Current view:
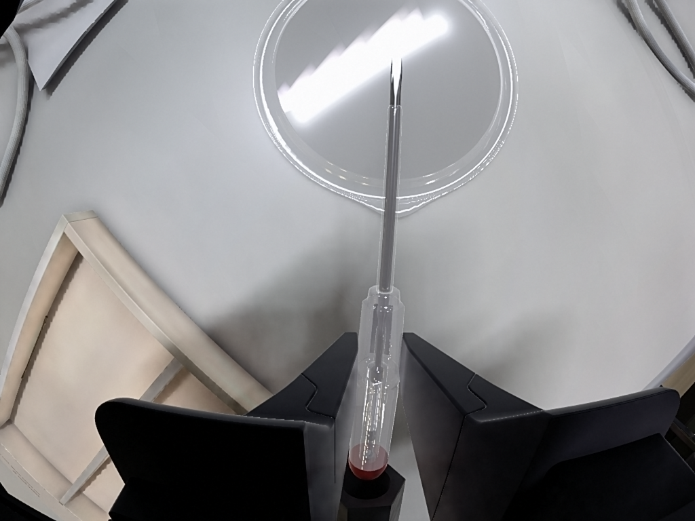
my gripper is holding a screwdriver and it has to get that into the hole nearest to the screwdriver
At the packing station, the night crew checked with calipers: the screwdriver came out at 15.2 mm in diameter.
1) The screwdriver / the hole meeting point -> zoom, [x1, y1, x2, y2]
[280, 331, 470, 521]
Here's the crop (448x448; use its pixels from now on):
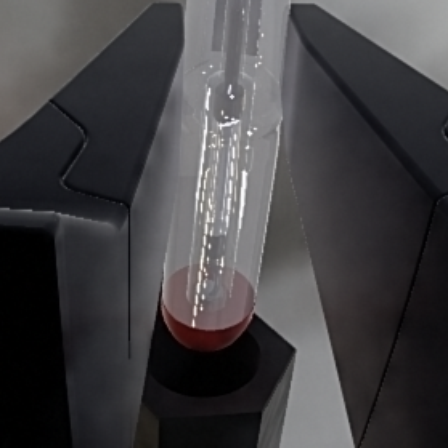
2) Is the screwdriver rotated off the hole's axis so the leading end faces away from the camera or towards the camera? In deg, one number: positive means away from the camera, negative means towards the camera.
+5
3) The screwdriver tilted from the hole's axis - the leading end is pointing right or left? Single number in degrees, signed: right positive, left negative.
-2
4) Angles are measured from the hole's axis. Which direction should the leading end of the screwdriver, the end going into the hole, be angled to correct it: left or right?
right
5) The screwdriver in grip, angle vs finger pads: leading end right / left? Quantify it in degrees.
left, 1°
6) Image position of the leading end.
(204, 327)
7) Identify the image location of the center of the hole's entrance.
(202, 354)
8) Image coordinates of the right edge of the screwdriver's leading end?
(242, 329)
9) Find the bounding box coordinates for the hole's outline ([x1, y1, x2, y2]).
[143, 315, 260, 397]
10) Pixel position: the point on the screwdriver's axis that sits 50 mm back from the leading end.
(229, 95)
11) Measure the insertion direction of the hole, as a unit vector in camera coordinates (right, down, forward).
[-0.01, 0.98, 0.22]
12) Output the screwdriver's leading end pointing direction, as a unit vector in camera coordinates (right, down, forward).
[-0.03, 0.95, 0.30]
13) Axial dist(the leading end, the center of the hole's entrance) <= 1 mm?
no
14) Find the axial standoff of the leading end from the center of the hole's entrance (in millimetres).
6.9 mm
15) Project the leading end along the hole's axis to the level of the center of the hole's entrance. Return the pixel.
(203, 352)
